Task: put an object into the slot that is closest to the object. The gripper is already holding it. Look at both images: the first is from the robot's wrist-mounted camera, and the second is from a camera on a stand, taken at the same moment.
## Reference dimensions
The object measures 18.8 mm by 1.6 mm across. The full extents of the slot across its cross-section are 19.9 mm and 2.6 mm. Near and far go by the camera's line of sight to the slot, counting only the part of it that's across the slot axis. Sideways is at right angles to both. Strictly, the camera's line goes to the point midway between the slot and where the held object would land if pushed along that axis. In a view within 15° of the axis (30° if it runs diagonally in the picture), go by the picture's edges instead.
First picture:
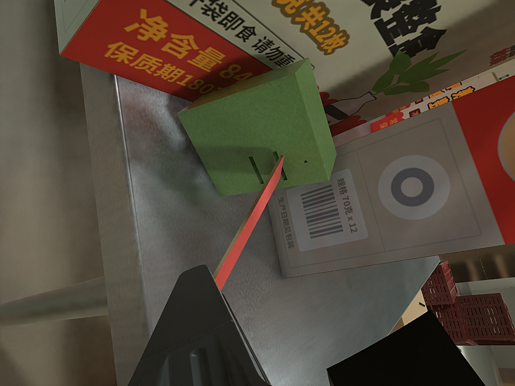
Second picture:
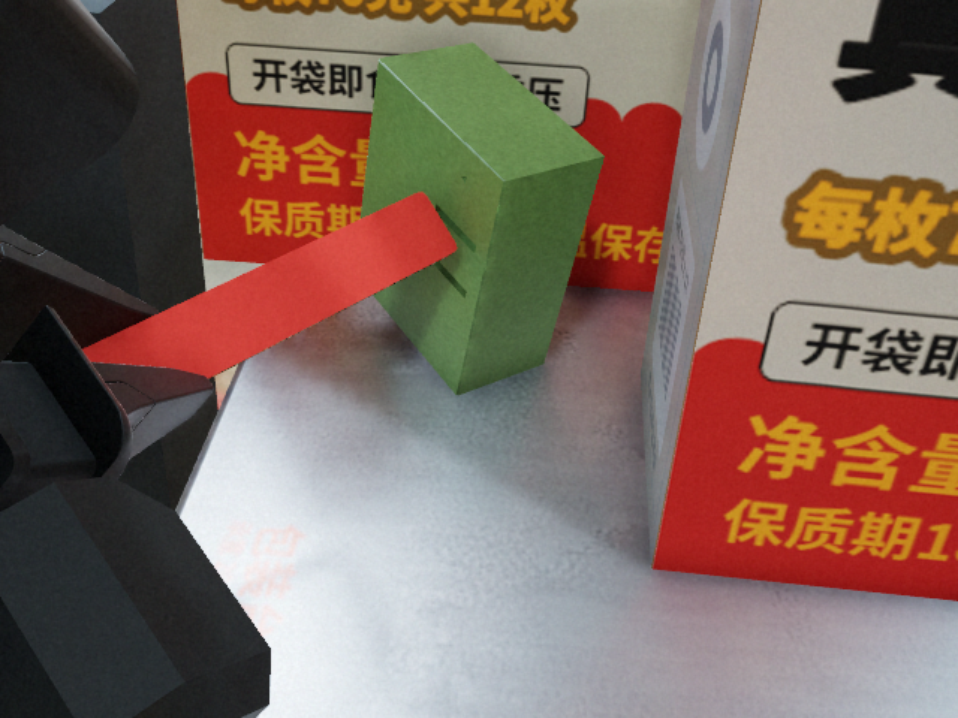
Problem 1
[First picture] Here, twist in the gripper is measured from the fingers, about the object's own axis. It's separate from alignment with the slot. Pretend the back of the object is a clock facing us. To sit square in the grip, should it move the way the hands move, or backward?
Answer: It should move backward, 18°.

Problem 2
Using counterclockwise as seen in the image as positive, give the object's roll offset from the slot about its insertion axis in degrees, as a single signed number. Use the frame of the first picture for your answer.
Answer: -31

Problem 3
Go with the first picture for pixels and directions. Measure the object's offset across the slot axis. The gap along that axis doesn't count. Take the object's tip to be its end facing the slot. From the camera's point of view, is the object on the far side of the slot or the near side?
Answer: The near side

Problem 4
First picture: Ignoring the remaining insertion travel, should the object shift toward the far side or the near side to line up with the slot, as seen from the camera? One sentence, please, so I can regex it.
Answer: It should shift toward the far side.

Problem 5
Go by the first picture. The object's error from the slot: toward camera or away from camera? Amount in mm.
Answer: Toward camera, 3.0 mm.

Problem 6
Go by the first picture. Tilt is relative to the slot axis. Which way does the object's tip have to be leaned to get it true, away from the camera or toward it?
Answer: Away
